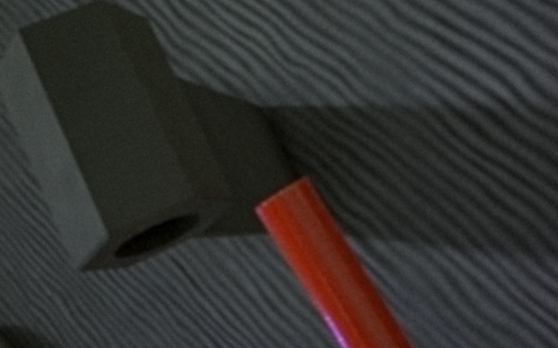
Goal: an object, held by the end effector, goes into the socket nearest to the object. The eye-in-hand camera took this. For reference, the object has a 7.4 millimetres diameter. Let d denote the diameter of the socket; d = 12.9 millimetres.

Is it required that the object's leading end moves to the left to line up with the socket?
yes
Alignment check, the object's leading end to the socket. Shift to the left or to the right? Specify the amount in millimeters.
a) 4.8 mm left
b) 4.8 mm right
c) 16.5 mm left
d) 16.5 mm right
c
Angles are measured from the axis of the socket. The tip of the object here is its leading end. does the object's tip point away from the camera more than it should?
no
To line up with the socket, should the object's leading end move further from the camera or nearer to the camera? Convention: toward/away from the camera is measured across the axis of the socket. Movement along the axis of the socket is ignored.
further
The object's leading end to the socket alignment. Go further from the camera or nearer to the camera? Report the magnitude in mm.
further, 14.9 mm
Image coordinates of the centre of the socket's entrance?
(158, 236)
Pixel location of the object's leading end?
(280, 192)
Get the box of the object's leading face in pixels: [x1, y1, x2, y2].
[254, 176, 306, 208]
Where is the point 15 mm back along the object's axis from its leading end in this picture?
(345, 296)
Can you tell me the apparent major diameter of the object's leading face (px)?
61 px
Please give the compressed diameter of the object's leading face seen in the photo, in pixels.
1 px
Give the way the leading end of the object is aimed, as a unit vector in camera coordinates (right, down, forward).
[-0.53, -0.85, -0.01]
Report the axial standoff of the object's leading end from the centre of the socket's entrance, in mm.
5.2 mm
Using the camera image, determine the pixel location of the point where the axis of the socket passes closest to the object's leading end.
(174, 270)
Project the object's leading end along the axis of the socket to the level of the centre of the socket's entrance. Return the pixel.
(262, 155)
